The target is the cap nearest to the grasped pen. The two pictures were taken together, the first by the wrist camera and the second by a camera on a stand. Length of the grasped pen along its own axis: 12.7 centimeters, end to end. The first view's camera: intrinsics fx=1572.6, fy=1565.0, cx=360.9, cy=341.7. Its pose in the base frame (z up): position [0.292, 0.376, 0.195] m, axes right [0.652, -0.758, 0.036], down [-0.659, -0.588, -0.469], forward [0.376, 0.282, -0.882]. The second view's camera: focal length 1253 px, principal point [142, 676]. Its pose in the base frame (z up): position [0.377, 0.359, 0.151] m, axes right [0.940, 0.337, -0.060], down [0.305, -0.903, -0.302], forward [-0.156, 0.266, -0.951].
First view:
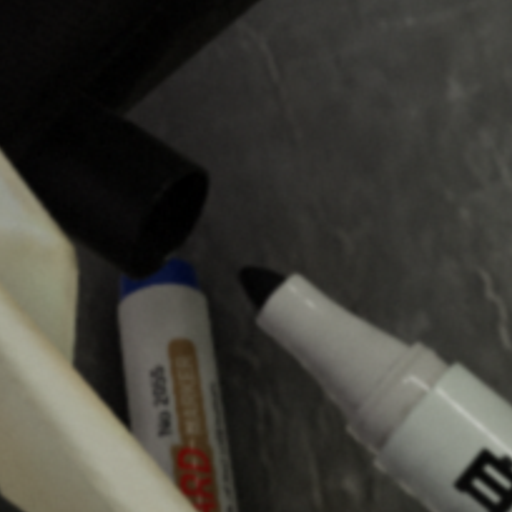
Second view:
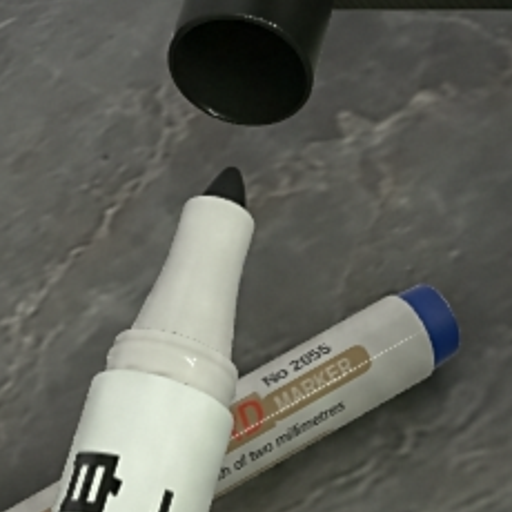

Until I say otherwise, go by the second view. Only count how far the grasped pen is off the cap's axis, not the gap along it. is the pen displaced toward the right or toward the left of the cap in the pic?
toward the right
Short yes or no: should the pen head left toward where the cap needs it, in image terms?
Yes
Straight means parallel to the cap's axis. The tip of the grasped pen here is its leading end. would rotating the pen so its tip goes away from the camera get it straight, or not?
yes
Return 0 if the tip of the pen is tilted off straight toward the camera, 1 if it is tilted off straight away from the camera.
0
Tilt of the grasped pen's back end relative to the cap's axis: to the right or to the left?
left
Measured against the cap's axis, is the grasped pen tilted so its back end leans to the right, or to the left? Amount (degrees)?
left, 2°
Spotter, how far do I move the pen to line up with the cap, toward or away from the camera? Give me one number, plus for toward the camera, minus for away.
+2.3 mm
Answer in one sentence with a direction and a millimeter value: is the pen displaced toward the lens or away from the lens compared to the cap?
It is displaced 2.3 mm away from the lens.
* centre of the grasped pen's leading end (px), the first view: [241, 268]
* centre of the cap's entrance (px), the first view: [169, 224]
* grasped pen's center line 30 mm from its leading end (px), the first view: [461, 450]
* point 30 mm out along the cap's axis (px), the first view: [405, 378]
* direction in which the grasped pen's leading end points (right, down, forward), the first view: [-0.77, -0.63, 0.11]
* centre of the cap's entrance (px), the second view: [239, 73]
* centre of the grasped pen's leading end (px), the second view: [234, 167]
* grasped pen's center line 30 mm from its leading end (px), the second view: [144, 465]
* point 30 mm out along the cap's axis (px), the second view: [163, 349]
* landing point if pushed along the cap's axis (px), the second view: [253, 96]
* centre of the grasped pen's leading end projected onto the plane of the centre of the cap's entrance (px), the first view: [178, 228]
